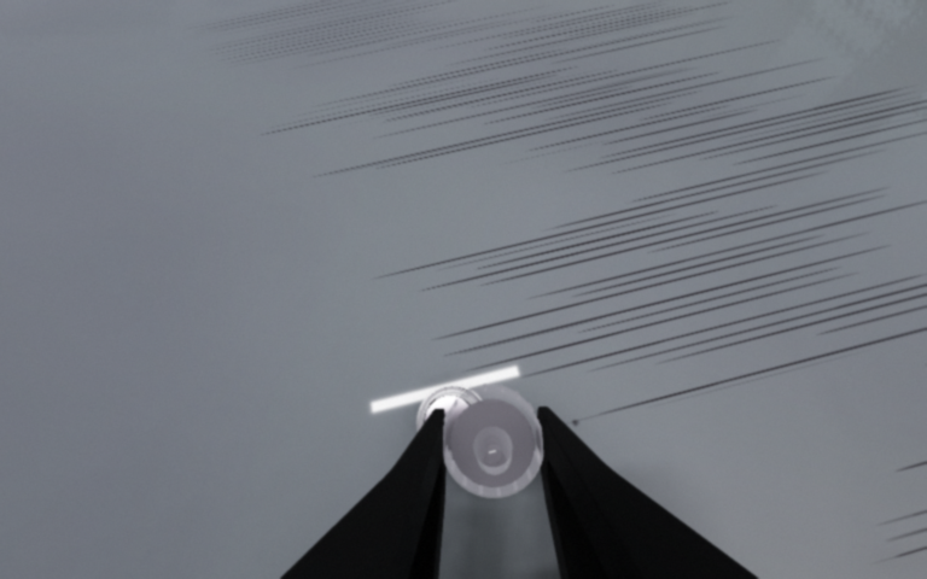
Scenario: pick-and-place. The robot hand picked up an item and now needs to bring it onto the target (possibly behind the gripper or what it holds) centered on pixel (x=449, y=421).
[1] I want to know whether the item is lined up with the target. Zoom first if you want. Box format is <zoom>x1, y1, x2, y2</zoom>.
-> <zoom>360, 340, 560, 540</zoom>
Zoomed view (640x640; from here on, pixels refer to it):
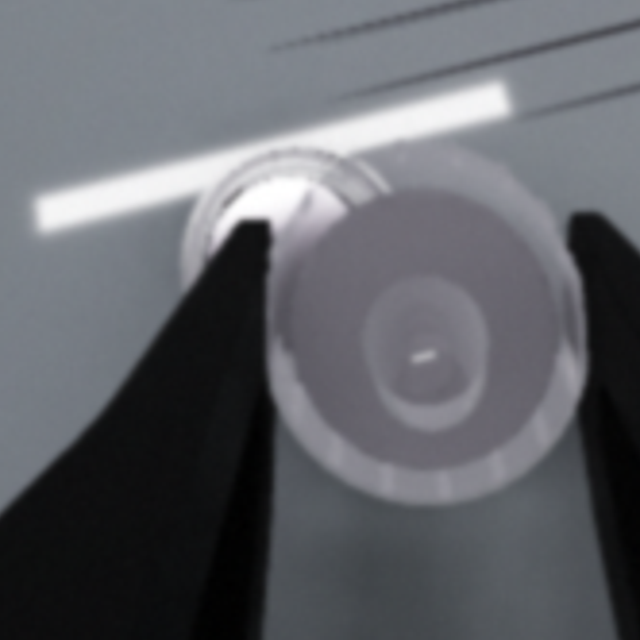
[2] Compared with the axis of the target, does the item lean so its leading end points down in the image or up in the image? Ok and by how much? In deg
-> up, 18 degrees
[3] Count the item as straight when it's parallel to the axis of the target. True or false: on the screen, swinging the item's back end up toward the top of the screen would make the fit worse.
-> False
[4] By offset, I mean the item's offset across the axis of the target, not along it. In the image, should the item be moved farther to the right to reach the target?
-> No
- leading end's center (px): (419, 292)
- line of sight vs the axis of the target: 6 degrees
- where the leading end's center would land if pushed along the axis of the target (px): (416, 295)
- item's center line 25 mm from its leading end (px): (432, 398)
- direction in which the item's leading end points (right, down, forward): [0.04, 0.10, 0.99]
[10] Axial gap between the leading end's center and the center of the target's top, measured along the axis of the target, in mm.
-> Can't tell exactly when looking along the axis: roughly 14 to 29 mm. A look from the side would settle it.
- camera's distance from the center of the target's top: 13.8 cm
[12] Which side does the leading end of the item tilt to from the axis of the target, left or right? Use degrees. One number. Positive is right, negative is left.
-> -1
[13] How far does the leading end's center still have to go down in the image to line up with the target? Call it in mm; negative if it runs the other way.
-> -4
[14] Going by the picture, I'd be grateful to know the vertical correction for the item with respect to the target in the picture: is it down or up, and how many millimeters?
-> Up, 4 mm
